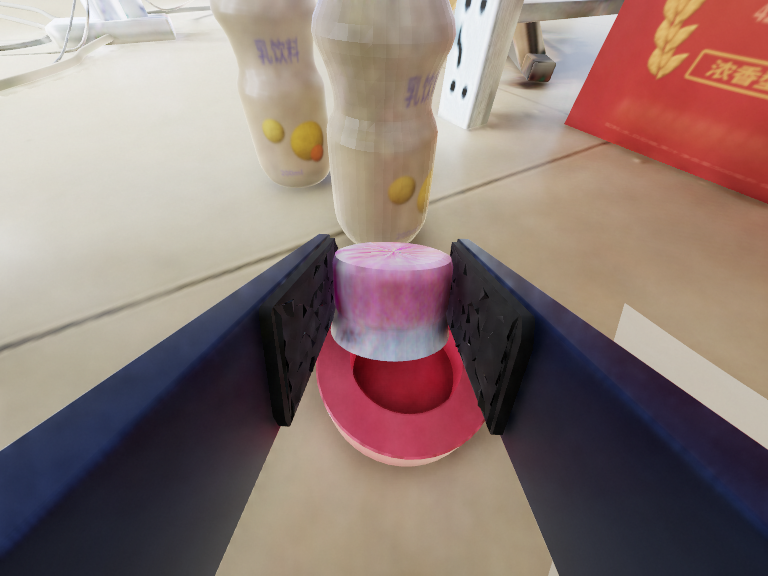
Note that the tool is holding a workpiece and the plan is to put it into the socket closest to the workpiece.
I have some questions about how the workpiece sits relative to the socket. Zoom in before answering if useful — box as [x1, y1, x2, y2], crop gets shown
[270, 190, 560, 480]
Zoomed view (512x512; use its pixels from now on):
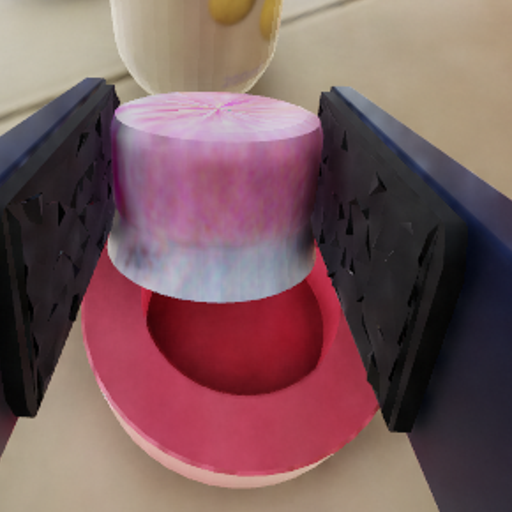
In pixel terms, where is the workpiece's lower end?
(211, 240)
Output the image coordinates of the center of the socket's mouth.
(240, 289)
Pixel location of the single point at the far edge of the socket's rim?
(249, 209)
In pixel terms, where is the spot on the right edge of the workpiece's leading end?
(315, 249)
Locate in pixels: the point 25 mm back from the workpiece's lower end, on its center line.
(218, 110)
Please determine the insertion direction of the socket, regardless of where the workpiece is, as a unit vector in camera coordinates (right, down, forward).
[-0.02, 0.63, 0.78]
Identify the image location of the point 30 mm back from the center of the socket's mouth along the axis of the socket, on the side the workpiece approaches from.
(256, 208)
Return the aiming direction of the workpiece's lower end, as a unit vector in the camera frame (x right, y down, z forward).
[-0.04, 0.94, 0.35]
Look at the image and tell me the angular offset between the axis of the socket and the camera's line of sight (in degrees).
26 degrees
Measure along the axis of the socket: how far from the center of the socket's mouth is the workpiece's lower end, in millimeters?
15.4 mm
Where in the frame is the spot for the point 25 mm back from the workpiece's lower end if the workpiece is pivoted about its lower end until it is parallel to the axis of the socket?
(218, 152)
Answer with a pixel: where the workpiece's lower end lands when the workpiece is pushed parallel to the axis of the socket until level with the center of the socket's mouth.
(208, 277)
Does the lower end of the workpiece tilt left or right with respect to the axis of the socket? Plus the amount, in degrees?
Right, 4 degrees
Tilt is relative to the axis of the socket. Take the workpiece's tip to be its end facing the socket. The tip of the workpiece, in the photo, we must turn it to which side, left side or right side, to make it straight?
left
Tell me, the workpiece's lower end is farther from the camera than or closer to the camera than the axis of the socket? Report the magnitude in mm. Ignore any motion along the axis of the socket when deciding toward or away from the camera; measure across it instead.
Farther, 1.7 mm
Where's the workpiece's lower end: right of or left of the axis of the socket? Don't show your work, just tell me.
Left
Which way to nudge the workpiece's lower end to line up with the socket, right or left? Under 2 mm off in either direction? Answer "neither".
Right
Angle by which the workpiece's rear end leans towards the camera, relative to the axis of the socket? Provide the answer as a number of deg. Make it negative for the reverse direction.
-30
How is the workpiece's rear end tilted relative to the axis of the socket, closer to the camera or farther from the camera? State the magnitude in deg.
Farther, 30 degrees
